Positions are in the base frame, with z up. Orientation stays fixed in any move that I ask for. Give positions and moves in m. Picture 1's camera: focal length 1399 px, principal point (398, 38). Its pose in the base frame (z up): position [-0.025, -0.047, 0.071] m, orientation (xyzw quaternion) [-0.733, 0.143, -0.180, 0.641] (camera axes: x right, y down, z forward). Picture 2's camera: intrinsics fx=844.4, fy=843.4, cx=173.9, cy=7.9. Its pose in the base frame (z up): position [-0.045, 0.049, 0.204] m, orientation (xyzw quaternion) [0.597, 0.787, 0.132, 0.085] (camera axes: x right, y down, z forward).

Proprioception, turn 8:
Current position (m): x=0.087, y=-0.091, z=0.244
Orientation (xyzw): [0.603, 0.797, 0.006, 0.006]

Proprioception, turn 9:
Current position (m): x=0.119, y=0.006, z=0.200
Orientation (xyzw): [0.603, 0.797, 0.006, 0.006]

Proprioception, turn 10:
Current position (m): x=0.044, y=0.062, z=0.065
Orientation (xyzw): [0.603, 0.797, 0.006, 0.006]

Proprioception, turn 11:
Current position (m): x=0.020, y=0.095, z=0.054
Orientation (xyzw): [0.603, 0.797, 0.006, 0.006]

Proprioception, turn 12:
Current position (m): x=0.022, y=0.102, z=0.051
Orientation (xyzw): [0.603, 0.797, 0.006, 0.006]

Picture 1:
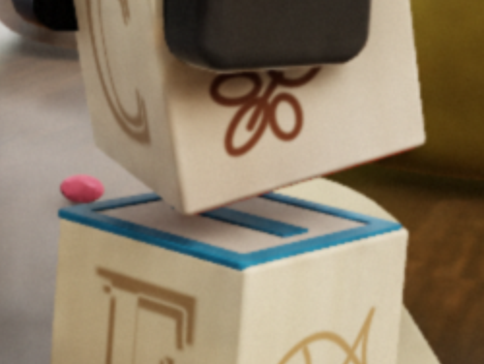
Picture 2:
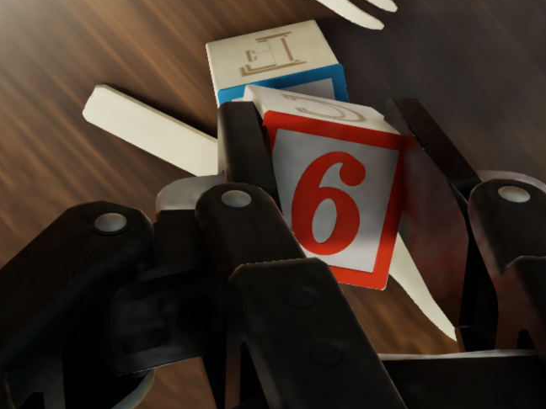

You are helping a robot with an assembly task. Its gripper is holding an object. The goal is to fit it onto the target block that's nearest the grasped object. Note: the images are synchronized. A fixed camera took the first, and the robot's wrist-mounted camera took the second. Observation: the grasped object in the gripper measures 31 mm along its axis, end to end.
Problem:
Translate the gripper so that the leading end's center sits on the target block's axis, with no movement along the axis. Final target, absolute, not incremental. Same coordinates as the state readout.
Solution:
x=0.020, y=0.101, z=0.051

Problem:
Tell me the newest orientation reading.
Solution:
[0.603, 0.797, 0.006, 0.006]

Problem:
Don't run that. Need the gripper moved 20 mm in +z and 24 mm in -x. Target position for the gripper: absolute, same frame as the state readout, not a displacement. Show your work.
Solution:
Now at x=0.022, y=0.102, z=0.051
Move by x=-0.024, y=0.000, z=0.020
x: 0.022 - 0.024 = -0.002
y: 0.102 + 0.000 = 0.102
z: 0.051 + 0.020 = 0.071
Answer: x=-0.002, y=0.102, z=0.071

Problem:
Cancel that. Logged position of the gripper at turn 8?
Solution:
x=0.087, y=-0.091, z=0.244
